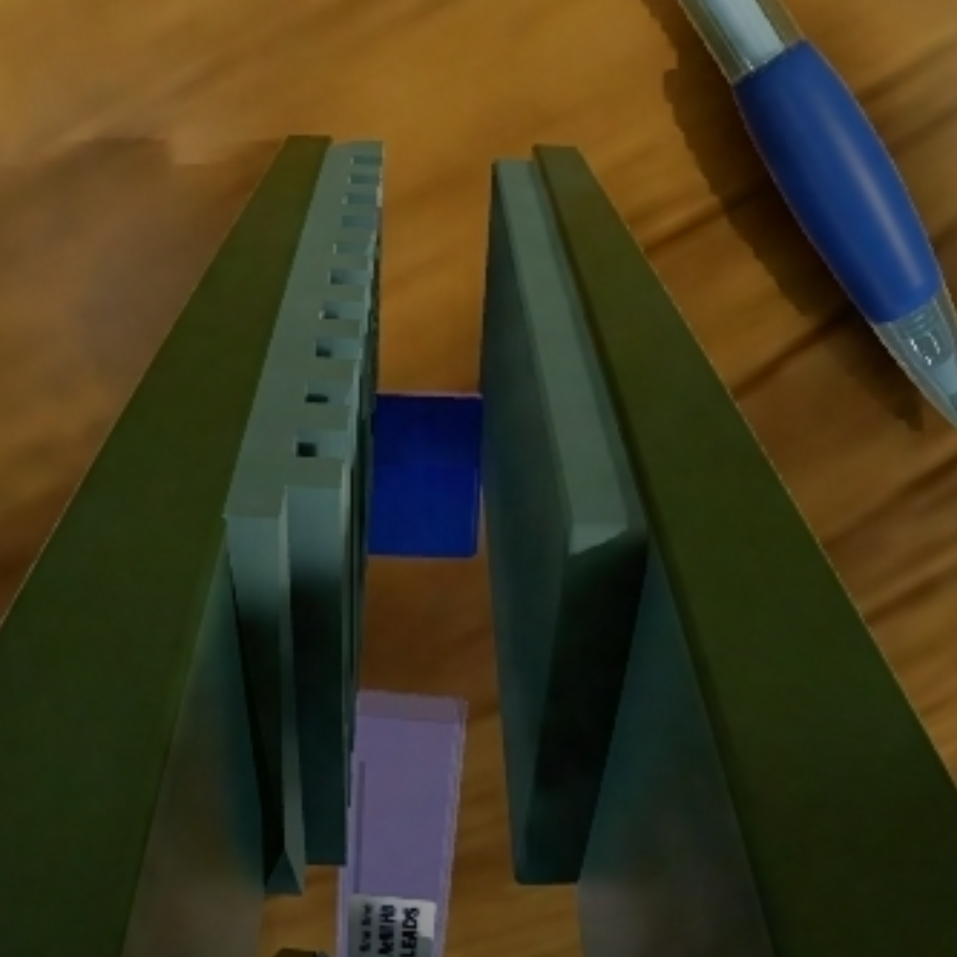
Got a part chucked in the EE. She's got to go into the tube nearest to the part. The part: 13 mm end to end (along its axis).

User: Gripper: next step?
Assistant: Swing the part's rear end 11° nearer to the camera, pivoting on its leading end. Twist it 6° clockwise, as seen from its rear end. Move the part 4.2 mm further from the camera. Then guide it straight in.
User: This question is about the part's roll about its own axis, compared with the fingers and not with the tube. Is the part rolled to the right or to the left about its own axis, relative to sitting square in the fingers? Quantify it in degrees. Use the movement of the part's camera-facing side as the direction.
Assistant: Right, 1°
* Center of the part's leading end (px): (417, 552)
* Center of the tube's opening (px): (406, 706)
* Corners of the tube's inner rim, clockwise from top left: (355, 690), (460, 700), (459, 722), (349, 712)
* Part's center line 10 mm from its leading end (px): (422, 427)
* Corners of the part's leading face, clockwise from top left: (358, 545), (474, 549), (478, 559), (357, 555)
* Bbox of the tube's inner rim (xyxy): [349, 690, 460, 722]
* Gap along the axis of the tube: 17.4 mm
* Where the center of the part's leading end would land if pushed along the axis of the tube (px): (405, 732)
